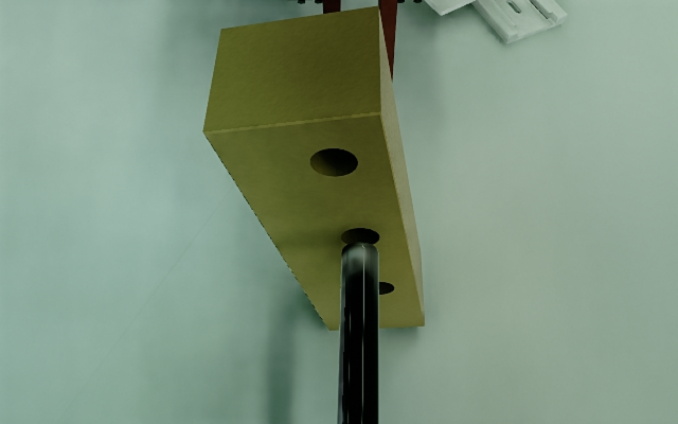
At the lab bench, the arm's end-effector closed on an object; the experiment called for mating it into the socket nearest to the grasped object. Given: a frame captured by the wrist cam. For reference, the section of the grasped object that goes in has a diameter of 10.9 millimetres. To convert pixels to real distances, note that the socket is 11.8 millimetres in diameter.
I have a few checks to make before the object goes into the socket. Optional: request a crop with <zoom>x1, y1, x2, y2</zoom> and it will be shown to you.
<zoom>270, 200, 440, 370</zoom>
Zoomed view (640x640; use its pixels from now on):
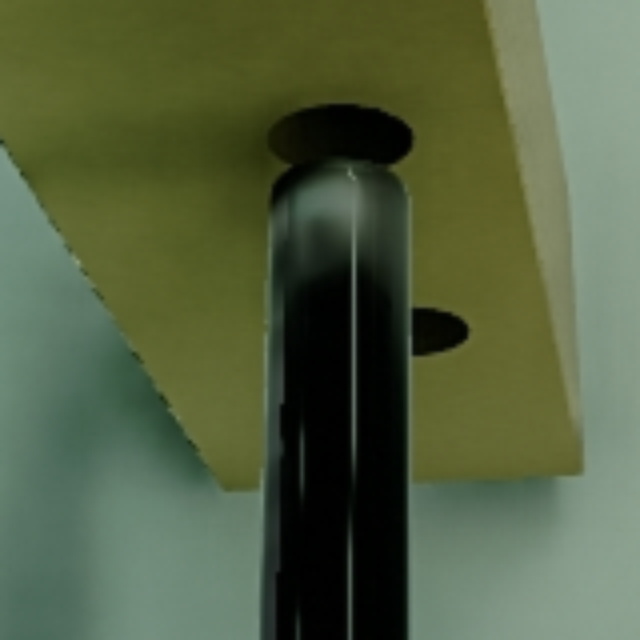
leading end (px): [340, 176]
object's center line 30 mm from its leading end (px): [335, 559]
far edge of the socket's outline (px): [340, 174]
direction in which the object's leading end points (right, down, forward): [0.03, -0.90, 0.43]
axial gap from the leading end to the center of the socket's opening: 4 mm
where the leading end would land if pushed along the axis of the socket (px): [340, 130]
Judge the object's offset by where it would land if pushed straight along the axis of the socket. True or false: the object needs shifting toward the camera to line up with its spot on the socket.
False
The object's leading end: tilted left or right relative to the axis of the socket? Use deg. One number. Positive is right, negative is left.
+1
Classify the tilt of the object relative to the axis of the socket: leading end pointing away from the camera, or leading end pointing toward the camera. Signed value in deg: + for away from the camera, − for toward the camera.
-5
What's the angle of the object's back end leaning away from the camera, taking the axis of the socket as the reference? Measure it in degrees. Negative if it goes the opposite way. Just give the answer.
+5
